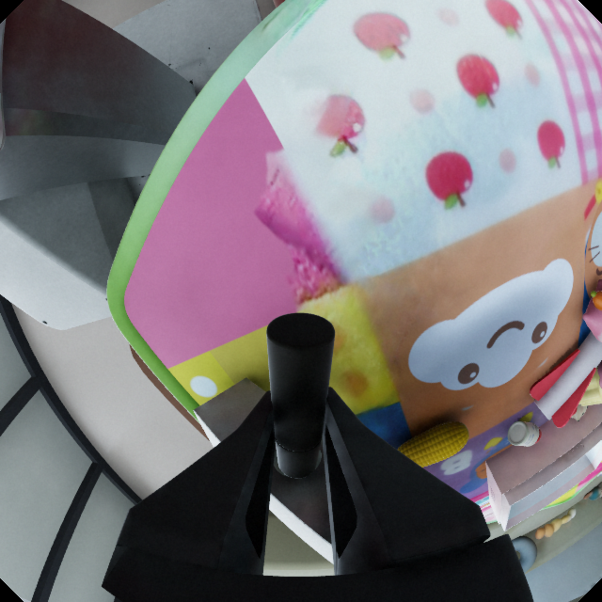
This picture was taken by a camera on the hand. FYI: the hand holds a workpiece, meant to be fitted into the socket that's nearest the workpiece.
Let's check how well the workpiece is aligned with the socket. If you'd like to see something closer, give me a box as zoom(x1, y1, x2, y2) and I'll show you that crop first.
zoom(180, 350, 370, 540)
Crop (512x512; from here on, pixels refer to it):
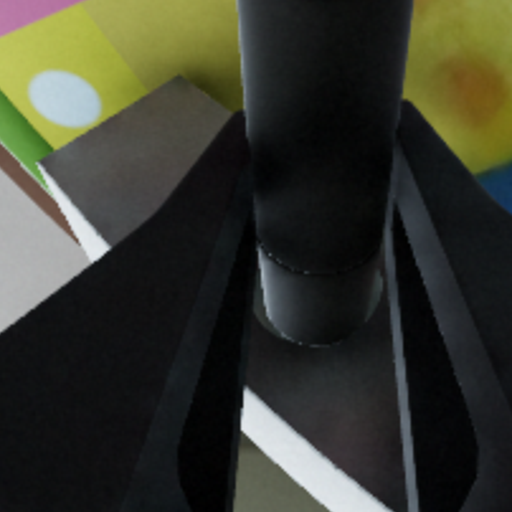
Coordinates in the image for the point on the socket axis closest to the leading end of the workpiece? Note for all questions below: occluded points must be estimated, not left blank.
(313, 281)
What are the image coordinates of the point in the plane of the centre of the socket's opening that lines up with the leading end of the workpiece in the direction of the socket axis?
(319, 311)
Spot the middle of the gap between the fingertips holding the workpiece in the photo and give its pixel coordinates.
(320, 137)
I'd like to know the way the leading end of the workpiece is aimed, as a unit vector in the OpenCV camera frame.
[-0.02, 0.90, 0.43]
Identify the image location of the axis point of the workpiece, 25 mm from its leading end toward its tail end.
(319, 220)
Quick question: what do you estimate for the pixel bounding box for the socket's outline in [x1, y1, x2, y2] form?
[250, 237, 381, 343]
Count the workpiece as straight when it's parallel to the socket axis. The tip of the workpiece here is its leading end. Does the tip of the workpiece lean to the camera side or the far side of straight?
It leans to the far side, by 2°.
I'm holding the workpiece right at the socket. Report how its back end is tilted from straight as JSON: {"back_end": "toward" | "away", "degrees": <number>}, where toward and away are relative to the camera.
{"back_end": "toward", "degrees": 2}
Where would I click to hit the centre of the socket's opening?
(315, 288)
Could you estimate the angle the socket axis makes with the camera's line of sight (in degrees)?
34
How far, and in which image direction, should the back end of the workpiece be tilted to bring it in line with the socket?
9° to the left
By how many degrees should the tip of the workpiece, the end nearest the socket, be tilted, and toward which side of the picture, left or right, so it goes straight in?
9° to the right
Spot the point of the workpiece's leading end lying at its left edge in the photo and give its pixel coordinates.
(266, 313)
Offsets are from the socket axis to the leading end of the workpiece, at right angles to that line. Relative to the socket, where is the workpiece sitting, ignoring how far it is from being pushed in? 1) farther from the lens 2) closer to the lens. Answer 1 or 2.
2
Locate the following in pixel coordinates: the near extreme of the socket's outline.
(331, 341)
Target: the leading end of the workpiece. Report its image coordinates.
(317, 304)
